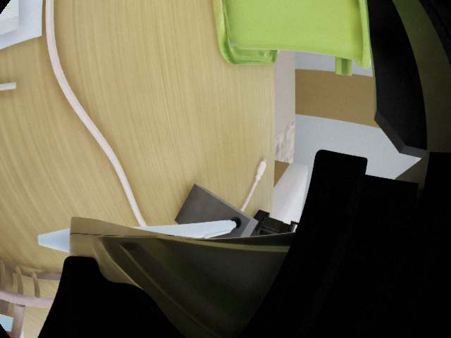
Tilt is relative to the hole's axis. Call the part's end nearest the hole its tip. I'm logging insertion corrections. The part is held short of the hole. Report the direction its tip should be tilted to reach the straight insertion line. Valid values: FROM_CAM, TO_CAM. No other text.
TO_CAM
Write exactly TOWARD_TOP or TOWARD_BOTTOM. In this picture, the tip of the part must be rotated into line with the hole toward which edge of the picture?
TOWARD_BOTTOM
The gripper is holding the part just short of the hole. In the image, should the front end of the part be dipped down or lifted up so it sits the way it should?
down
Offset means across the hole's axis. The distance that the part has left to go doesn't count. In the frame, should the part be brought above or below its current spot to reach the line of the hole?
Above
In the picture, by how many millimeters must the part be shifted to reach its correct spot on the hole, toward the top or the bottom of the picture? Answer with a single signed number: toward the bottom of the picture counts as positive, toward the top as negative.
-2 mm
